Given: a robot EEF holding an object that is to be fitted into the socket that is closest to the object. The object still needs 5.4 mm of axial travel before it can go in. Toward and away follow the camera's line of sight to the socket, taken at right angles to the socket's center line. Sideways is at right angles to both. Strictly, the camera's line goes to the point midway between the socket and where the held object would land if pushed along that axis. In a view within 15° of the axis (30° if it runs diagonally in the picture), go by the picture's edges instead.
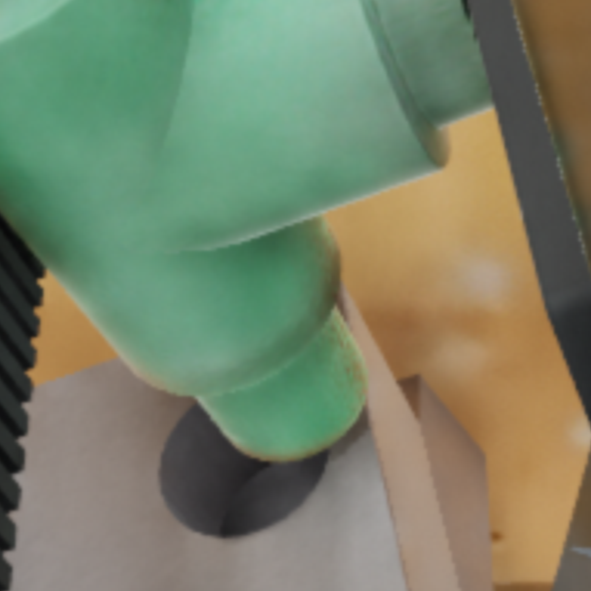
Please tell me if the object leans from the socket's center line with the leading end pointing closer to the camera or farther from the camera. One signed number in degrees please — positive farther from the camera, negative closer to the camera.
+4

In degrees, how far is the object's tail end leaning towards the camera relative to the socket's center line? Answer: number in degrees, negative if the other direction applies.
+4

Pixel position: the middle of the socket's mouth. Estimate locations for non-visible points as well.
[243, 455]

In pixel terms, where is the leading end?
[292, 392]

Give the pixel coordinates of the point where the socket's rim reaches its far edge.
[203, 396]

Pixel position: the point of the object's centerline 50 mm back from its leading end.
[126, 149]

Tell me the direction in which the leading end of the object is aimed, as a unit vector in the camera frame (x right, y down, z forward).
[0.32, 0.46, 0.83]

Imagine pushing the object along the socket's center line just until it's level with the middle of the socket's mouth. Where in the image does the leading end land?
[307, 414]

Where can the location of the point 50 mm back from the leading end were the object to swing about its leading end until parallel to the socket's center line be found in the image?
[119, 125]
